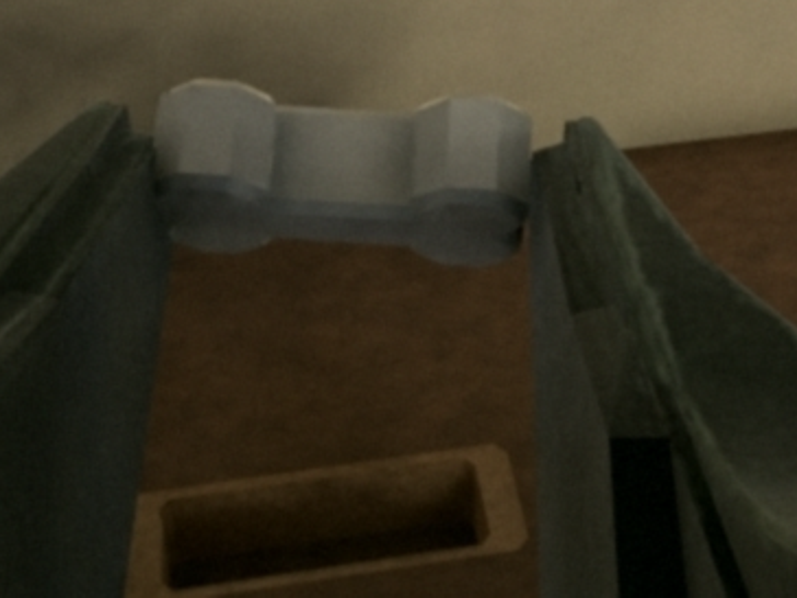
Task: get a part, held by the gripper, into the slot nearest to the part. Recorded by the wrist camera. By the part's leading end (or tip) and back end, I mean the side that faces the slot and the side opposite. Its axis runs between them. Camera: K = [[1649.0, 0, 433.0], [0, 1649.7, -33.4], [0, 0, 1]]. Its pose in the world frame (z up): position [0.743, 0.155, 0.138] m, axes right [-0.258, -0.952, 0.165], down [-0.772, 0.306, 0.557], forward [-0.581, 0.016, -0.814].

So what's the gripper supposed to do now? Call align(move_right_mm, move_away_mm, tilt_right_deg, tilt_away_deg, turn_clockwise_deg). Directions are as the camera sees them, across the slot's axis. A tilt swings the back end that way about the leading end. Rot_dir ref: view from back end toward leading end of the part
align(-4.0, -6.2, 1, 26, -12)
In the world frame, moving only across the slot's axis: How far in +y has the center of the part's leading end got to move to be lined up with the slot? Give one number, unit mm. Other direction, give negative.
+4
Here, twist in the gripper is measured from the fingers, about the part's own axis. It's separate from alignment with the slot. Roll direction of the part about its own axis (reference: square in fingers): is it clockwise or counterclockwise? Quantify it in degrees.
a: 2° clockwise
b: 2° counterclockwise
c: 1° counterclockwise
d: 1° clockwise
a
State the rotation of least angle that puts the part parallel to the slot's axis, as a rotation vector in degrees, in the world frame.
[7, 25, -3]
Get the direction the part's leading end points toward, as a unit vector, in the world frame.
[-0.88, 0.19, -0.44]
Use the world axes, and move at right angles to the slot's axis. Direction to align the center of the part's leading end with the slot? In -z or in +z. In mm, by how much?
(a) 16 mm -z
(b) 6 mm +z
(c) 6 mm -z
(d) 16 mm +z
b
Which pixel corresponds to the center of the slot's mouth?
[323, 521]
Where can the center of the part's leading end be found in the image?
[346, 211]
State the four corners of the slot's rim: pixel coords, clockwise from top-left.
[158, 500], [472, 456], [493, 542], [162, 592]
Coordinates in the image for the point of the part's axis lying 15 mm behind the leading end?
[341, 146]
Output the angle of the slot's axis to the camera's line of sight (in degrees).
37°
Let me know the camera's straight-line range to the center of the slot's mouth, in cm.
17.7 cm
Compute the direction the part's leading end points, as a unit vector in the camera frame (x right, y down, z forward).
[-0.02, 0.49, 0.87]
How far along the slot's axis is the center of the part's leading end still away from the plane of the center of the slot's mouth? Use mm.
36 mm
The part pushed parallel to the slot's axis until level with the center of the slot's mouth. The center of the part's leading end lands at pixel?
[359, 468]
